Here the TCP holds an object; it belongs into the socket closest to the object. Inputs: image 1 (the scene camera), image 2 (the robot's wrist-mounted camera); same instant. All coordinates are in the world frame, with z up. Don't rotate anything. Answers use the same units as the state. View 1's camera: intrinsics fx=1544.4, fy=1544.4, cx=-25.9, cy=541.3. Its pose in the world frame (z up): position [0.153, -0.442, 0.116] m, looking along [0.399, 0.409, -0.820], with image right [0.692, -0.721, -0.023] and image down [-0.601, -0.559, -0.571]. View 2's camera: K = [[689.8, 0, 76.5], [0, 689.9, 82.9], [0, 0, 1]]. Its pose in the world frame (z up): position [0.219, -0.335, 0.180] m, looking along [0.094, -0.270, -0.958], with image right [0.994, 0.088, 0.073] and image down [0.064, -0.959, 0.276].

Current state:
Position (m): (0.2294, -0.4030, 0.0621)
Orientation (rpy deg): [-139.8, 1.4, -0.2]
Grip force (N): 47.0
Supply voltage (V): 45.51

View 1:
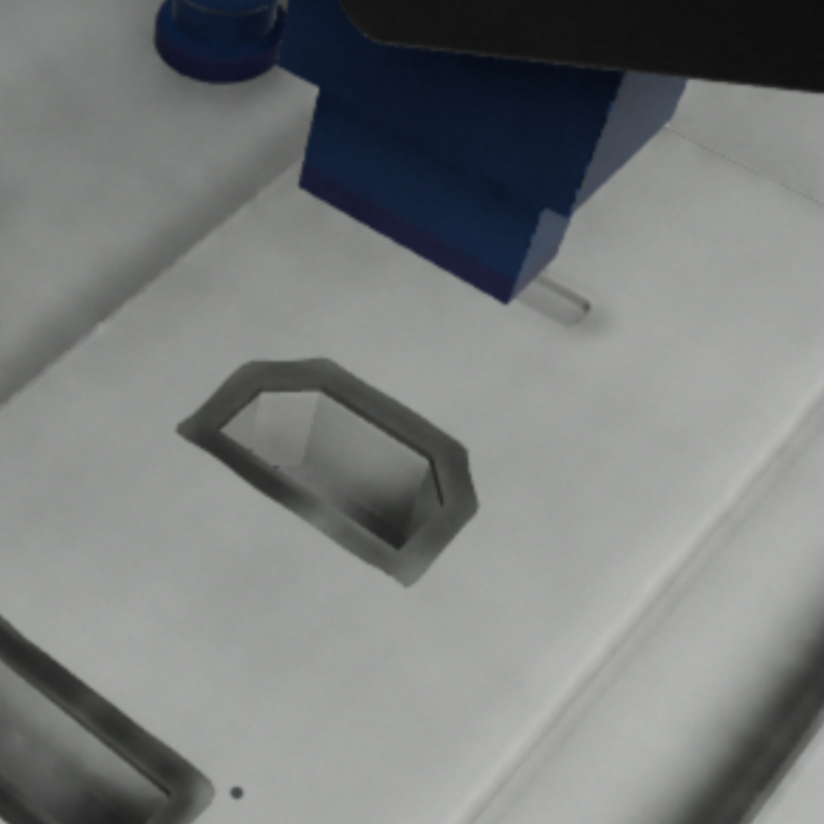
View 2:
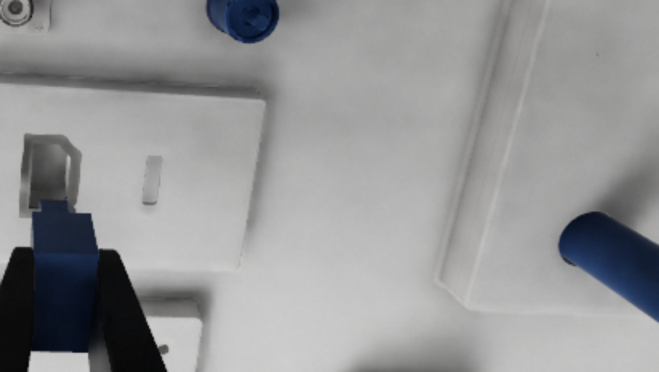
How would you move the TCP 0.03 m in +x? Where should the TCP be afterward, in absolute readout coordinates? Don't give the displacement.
(0.2594, -0.4030, 0.0621)
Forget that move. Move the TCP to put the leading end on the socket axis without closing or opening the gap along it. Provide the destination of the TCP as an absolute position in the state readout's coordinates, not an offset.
(0.2290, -0.4014, 0.0621)
